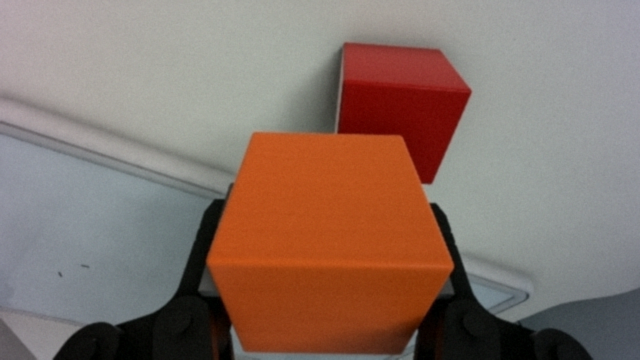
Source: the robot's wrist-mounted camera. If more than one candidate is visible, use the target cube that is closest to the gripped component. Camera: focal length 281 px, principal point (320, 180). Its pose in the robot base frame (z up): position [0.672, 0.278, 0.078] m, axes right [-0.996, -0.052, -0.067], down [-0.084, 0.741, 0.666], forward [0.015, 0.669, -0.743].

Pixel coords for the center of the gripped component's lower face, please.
(324, 187)
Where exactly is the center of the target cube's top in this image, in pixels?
(393, 140)
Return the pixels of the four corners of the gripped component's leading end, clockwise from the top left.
(252, 130), (402, 134), (378, 230), (266, 227)
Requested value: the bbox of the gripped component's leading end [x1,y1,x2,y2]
[252, 130, 402, 230]
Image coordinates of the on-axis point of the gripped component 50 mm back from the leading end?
(326, 319)
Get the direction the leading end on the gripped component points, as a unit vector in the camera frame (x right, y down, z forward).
[0.01, -0.65, 0.76]
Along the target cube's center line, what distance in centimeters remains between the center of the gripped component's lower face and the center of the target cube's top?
2.65 cm
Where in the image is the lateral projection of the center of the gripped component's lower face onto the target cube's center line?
(402, 180)
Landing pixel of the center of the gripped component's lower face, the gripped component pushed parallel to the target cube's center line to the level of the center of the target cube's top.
(328, 148)
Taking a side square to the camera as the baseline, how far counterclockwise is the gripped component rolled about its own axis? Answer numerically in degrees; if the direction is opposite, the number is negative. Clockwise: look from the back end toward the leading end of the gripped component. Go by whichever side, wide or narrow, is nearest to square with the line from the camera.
-2
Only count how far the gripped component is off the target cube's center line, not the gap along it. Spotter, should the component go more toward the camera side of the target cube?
Yes
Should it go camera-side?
Yes.
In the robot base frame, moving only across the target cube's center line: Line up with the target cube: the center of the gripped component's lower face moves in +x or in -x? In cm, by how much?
-x, 2.85 cm
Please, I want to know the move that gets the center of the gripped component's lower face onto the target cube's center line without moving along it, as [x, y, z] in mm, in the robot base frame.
[-28.5, -7.2, 0.0]
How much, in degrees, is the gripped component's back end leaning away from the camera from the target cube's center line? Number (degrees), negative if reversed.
-1
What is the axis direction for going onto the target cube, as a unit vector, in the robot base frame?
[0.00, 0.00, -1.00]
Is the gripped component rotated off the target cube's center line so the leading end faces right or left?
Left
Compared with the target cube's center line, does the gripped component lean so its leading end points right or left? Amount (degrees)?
Left, 4°
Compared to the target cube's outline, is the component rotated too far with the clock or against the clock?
against
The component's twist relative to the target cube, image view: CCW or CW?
CCW
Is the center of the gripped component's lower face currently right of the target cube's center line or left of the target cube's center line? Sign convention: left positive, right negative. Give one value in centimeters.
2.94
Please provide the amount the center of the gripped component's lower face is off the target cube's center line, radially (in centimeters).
2.94 cm
